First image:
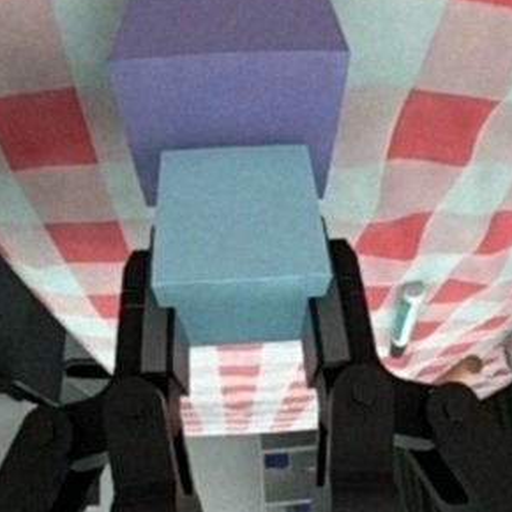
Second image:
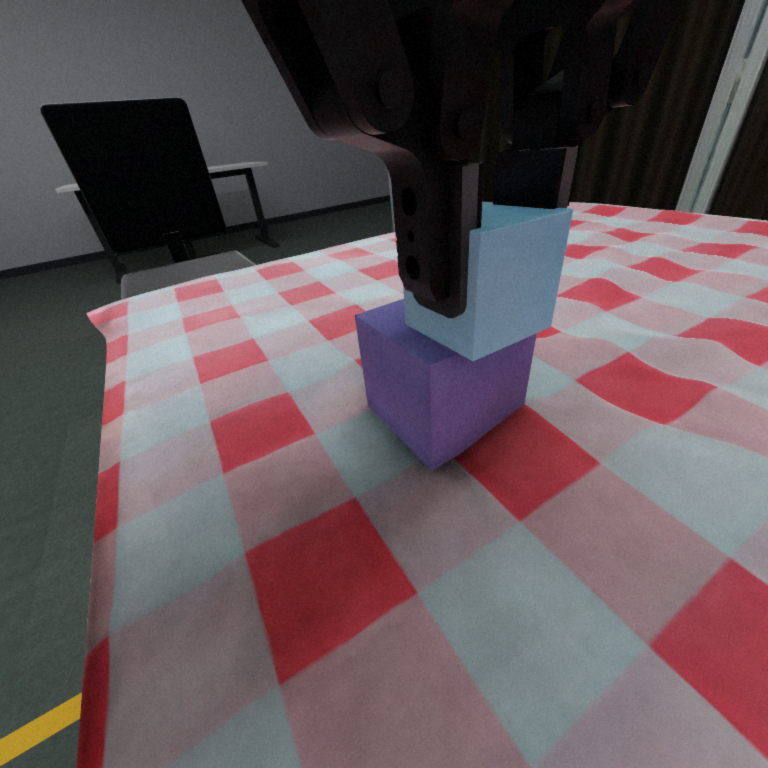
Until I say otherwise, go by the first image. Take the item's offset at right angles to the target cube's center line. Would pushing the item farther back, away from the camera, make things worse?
Yes

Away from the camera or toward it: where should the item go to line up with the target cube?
Toward it
